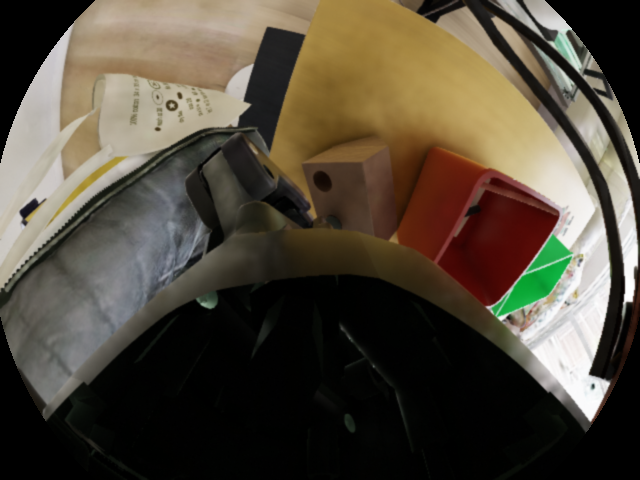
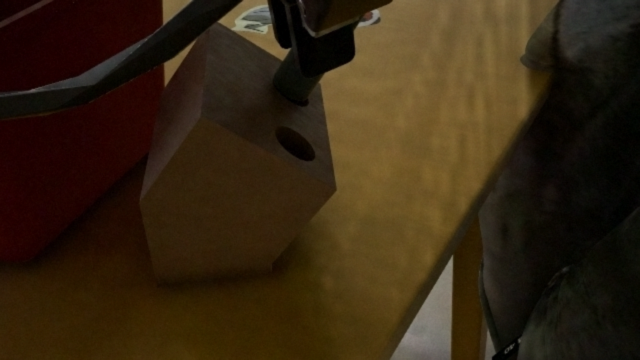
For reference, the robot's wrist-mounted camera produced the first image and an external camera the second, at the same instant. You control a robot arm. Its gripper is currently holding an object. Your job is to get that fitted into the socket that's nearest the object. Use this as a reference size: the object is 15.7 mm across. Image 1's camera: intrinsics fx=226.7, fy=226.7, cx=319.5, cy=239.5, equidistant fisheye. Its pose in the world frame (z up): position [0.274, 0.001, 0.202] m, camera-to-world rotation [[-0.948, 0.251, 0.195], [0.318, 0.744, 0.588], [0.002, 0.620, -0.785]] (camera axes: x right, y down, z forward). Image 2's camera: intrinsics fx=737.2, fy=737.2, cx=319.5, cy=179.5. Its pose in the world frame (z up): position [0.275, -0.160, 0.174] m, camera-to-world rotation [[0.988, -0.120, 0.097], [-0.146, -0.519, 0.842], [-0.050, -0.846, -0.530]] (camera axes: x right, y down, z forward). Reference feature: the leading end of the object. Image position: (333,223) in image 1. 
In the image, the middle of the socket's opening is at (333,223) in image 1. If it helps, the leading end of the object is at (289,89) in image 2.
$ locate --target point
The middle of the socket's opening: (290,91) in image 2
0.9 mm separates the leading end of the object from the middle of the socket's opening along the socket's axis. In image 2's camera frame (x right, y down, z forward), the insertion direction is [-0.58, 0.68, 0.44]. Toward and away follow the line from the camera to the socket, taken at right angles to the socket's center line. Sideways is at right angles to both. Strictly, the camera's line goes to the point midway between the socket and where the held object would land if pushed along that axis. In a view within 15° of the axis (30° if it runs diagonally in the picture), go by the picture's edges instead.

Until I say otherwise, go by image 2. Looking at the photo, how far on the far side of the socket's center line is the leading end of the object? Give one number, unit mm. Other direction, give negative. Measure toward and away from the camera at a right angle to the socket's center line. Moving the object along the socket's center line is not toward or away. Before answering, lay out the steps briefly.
Image 2: leading end at (289,89), socket at (290,91)
Image 1: leading end at (333,223), socket at (333,223)
Let g be the gap along the axis, d the offset away from image 2's camera, and s the offset to the right in image 2
s ≈ -0.9 mm
In image 2 it looks 0.3 mm out along the axis: 0.92 g + 0.38 d = 0.3
In image 1 it looks 0.1 mm across the axis (down is positive): 0.52 d - 0.86 s = 0.1
Solving: g = 0.9 mm, d = -1.3 mm
Answer: -1.3
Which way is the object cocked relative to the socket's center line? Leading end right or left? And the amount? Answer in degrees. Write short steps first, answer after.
Leading end at (289,89)
10 mm back along its center line: (302,69)
If it were straight, that would be at (304,69)
The difference has a component of 1.7 px left
At about 2.63 px/mm, that's 1.7 / 2.63 = 0.6 mm
Its tail end leans asin(0.6 / 10) = 3° that way, so its leading end points right
Answer: right, 3°
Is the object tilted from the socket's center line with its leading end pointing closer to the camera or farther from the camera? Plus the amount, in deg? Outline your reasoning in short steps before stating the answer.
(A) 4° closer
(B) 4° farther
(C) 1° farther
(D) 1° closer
Leading end at (289,89)
10 mm back along its center line: (302,69)
If it were straight, that would be at (304,69)
The difference has a component of 0.6 px closer to the camera
At about 0.92 px/mm, that's 0.6 / 0.92 = 0.7 mm
Its tail end leans asin(0.7 / 10) = 4° that way, so its leading end points farther from the camera
Answer: B
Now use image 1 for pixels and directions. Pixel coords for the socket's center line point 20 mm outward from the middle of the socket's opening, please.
(318,237)
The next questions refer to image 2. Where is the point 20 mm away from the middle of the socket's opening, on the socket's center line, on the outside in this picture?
(320,52)
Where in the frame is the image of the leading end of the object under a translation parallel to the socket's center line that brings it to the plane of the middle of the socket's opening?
(288,90)
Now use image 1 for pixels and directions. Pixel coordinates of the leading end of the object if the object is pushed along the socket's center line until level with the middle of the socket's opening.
(334,223)
